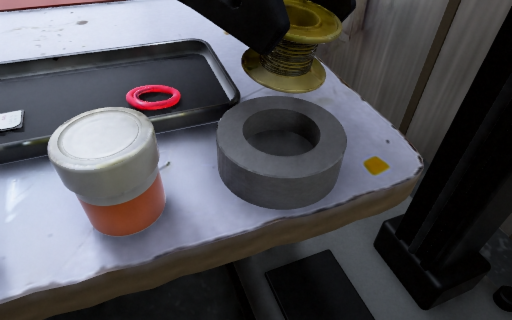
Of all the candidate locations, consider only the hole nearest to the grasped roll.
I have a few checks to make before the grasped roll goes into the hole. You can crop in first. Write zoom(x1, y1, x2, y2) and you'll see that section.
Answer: zoom(140, 0, 360, 220)
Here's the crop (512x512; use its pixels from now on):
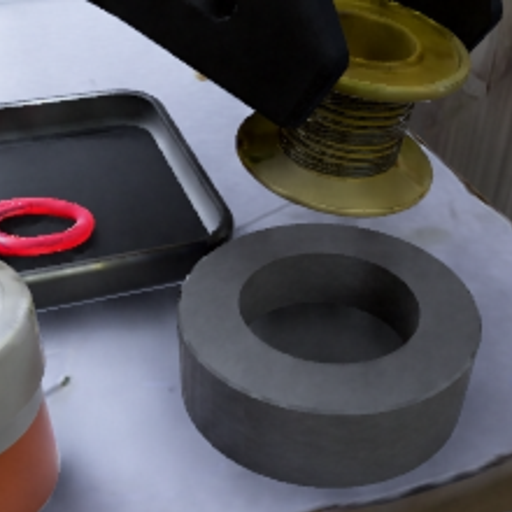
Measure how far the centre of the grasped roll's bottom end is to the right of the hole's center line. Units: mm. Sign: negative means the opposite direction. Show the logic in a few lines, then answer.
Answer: Bottom at (333, 159), hole at (329, 303)
Gap along the axis ≈ 27.1 mm
Pushed straight in, it lands at (320, 295)
Its miss has a component of 9.2 px to the left
Scale that way ≈ 5.54 px/mm
Offset = 9.2 / 5.54 = 1.7 mm
Answer: -1.7
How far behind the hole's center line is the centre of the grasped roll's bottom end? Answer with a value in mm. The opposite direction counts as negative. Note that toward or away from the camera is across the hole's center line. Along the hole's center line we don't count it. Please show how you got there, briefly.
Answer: Bottom at (333, 159), hole at (329, 303)
Gap along the axis ≈ 27.1 mm
Pushed straight in, it lands at (320, 295)
Its miss has a component of 7.7 px away from the viewer
Scale that way ≈ 3.37 px/mm
Offset = 7.7 / 3.37 = 2.3 mm
Answer: 2.3
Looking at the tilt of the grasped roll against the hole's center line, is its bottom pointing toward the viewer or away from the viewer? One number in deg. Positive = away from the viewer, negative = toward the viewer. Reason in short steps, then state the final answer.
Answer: If it were straight, the grasped roll would be seen about 62° from end-on
It's seen about 60° from end-on
Its tail end leans 62 - 60 = 2° toward the viewer, so its bottom points away from the viewer
Answer: 2
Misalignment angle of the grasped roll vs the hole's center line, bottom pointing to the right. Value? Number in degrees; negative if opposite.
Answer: -8
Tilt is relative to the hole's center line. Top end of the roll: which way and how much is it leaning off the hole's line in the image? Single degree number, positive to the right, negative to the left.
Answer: 8°
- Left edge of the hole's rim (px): (238, 295)
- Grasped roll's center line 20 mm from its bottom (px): (364, 37)
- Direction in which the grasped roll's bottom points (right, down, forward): [-0.16, 0.68, 0.71]
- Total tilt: 8 degrees
